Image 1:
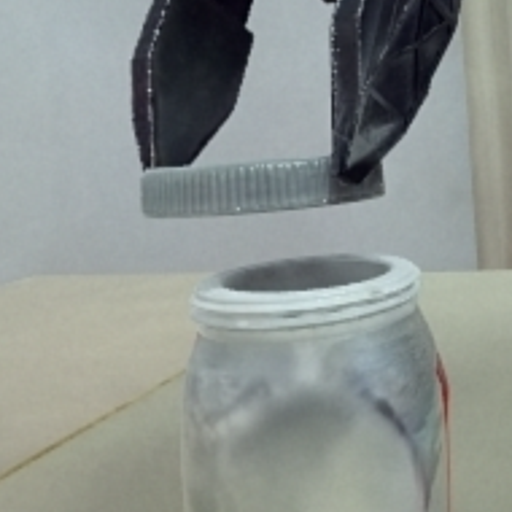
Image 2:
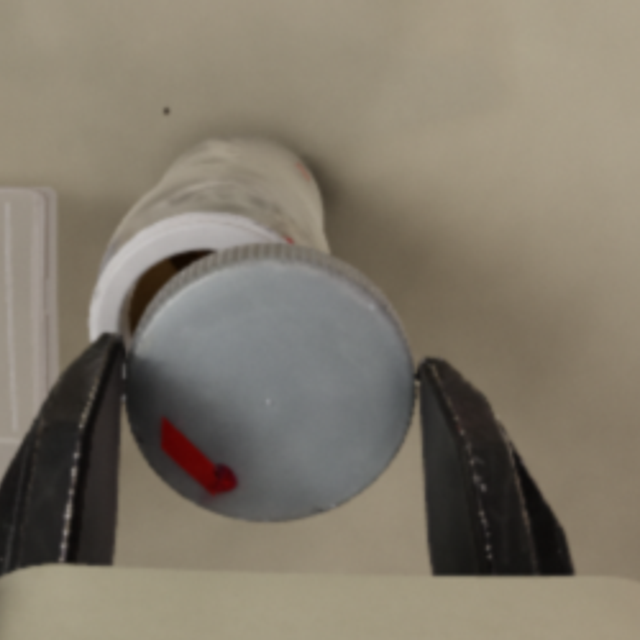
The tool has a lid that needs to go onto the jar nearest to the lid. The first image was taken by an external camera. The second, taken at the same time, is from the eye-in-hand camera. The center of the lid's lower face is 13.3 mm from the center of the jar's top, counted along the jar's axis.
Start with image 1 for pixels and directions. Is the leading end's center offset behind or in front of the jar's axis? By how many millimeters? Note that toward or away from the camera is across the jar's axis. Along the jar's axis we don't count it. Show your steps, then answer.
Image 1: leading end at (268, 204), jar at (308, 272)
Image 2: leading end at (270, 380), jar at (204, 334)
Let g be the gap along the axis, d the offset away from image 1's camera, and s the offset to the right in image 1
s ≈ -7.5 mm
In image 1 it looks 15.0 mm out along the axis: 0.98 g + 0.18 d = 15.0
In image 2 it looks 13.4 mm across the axis (right is positive): 0.83 d - 0.56 s = 13.4
Solving: g = 13.3 mm, d = 11.1 mm
So: behind, 11.1 mm
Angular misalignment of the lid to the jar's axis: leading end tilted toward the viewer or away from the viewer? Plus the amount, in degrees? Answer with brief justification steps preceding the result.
If it were straight, the lid would be seen about 85° from end-on
It's seen about 87° from end-on
Its tail end leans 87 - 85 = 2° away from the viewer, so its leading end points toward the viewer
So: toward, 2 degrees
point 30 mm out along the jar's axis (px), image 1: (300, 124)
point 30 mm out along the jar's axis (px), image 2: (187, 397)
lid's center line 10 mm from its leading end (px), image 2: (269, 403)
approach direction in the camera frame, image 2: [-0.05, -0.43, 0.90]
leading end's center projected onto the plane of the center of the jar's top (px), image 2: (271, 353)
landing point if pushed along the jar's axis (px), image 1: (271, 266)
